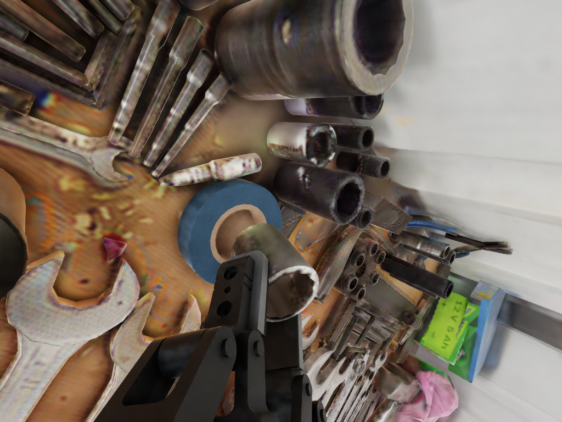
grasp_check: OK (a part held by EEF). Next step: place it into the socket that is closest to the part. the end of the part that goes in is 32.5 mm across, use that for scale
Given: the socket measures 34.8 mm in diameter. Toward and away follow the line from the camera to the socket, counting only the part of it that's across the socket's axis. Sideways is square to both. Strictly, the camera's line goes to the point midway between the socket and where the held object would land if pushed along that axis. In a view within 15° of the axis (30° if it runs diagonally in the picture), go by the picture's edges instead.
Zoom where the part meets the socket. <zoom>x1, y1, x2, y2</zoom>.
<zoom>170, 130, 340, 300</zoom>
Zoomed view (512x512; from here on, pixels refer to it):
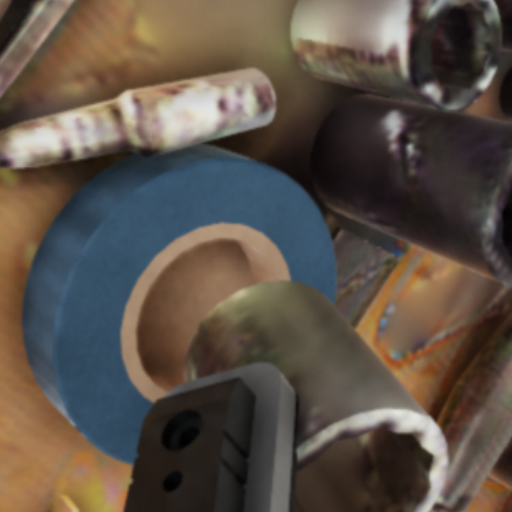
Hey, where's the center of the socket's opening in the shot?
(212, 319)
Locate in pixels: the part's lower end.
(264, 352)
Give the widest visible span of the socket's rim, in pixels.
170 px
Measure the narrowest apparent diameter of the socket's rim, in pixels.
131 px
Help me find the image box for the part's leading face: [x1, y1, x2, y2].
[182, 279, 340, 420]
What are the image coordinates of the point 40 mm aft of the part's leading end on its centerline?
(355, 498)
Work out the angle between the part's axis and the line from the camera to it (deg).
42 degrees
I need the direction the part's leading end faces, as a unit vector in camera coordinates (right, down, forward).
[-0.42, -0.47, 0.78]
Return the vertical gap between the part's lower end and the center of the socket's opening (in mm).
19 mm
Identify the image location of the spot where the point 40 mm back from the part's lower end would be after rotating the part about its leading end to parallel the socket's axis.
(408, 445)
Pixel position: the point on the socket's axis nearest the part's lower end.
(266, 353)
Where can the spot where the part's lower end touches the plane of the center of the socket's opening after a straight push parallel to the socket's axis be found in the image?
(210, 318)
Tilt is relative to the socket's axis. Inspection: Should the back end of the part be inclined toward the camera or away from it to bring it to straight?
The back end should be inclined 4° away from the camera.
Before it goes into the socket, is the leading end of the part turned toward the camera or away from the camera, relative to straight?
away
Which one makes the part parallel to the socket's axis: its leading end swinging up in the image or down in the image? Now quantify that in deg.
Down, 17 degrees
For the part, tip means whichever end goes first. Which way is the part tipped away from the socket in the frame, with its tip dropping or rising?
rising
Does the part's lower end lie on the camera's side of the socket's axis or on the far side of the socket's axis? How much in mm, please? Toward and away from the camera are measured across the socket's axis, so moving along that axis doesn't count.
Camera's side, 1 mm
